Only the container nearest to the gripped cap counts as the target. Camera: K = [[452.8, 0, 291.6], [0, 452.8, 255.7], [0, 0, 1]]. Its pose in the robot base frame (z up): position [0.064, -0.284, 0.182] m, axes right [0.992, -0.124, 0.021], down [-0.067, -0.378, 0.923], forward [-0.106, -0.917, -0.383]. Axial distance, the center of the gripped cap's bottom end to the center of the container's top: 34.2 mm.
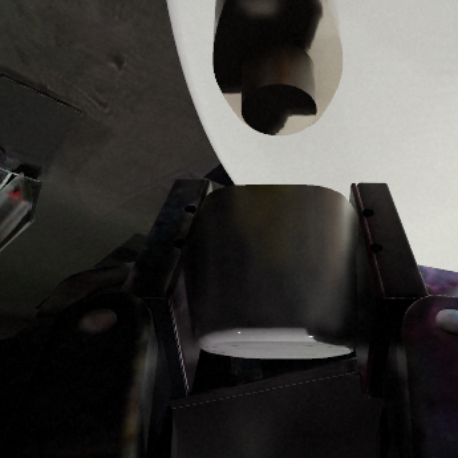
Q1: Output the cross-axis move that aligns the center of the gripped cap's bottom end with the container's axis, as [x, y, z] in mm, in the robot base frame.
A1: [-0.3, -5.0, 0.0]
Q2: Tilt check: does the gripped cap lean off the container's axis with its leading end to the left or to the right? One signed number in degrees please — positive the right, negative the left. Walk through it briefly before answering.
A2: Leading end at (279,232)
20 mm back along its center line: (279,334)
If it were straight, that would be at (280,332)
The difference has a component of 1.9 px to the left
At about 5.43 px/mm, that's 1.9 / 5.43 = 0.3 mm
Its rear end leans asin(0.3 / 20) = 1° that way, so its leading end points to the right
=> +1
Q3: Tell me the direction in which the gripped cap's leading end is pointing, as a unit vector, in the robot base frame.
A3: [0.03, 0.11, -0.99]
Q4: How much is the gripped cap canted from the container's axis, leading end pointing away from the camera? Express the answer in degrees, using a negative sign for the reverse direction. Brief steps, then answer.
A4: Leading end at (279,232)
20 mm back along its center line: (279,334)
If it were straight, that would be at (280,332)
The difference has a component of 2.8 px further from the camera
At about 1.23 px/mm, that's 2.8 / 1.23 = 2.3 mm
Its rear end leans asin(2.3 / 20) = 7° that way, so its leading end points nearer to the camera
=> -7
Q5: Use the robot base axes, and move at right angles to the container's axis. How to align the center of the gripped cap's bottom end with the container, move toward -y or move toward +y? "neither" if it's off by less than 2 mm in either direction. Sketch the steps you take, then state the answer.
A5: Move to the right ≈ 0.4 mm, along [0.99, -0.14, 0.00]
Move further from the camera ≈ 5.0 mm, along [-0.14, -0.99, 0.00]
y: 0.4 × -0.14 + 5.0 × -0.99 = -5.0 mm
=> -y
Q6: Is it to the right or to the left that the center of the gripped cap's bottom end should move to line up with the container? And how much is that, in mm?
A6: Right, 0.4 mm
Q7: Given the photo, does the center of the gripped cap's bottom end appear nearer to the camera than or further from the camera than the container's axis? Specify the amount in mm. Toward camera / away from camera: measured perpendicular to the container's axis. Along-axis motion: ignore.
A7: Nearer, 5.0 mm
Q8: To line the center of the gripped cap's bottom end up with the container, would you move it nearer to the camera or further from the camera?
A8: Further
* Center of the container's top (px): (279,112)
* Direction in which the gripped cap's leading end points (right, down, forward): [0.00, -0.96, 0.28]
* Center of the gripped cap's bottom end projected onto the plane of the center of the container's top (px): (278,97)
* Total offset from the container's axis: 5.0 mm
